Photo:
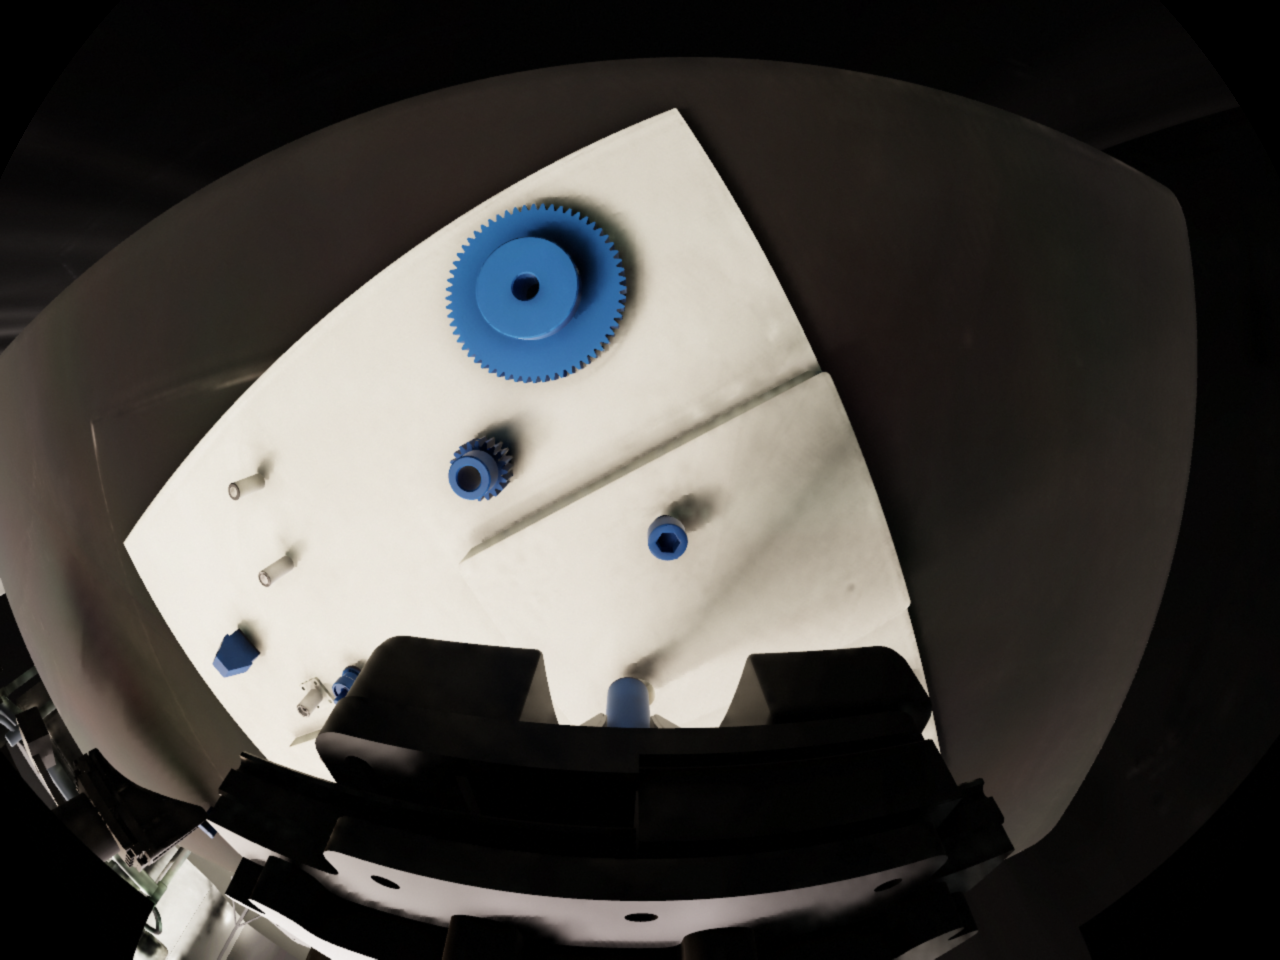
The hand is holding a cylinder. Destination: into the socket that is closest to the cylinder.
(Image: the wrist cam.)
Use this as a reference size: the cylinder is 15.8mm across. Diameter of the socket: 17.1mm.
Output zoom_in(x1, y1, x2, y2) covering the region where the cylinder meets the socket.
zoom_in(570, 650, 690, 770)
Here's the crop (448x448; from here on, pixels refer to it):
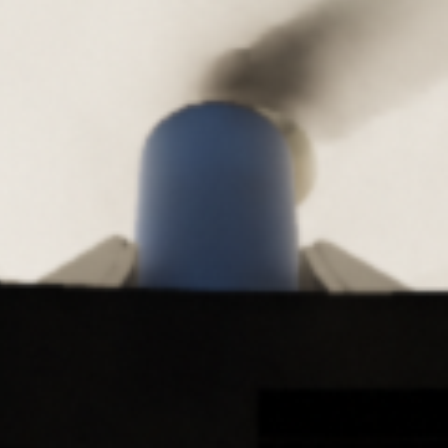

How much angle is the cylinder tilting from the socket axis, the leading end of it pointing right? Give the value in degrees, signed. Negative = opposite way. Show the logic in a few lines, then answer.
Leading end at x=216, y=164
20 mm back along its center line: x=216, y=266
If it were straight, that would be at x=215, y=292
The difference has a component of 0.9 px right
At about 10.69 px/mm, that's 0.9 / 10.69 = 0.1 mm
Its back end leans asin(0.1 / 20) = 0° that way
Final answer: 0

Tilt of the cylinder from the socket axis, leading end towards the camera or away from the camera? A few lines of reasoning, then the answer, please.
Leading end at x=216, y=164
20 mm back along its center line: x=216, y=266
If it were straight, that would be at x=215, y=292
The difference has a component of 24.5 px towards the camera
At about 7.56 px/mm, that's 24.5 / 7.56 = 3.2 mm
Its back end leans asin(3.2 / 20) = 9° that way, so its leading end points away from the camera
Final answer: away

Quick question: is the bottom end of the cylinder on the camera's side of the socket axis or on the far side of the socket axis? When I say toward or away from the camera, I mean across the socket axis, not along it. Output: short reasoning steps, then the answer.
Leading end at x=216, y=164, socket at x=239, y=168
Gap along the axis ≈ 7.2 mm
Pushed straight in, it lands at x=216, y=123
Its miss has a component of 45.3 px towards the camera
Scale that way ≈ 7.1 px/mm
Offset = 45.3 / 7.1 = 6.4 mm
Final answer: camera's side

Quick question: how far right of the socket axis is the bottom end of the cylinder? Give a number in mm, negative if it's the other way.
-2.4
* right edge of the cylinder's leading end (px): x=293, y=163
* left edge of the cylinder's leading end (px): x=139, y=164
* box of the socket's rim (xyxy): [159, 107, 317, 226]
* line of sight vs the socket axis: 39°
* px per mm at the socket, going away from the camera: 7.0
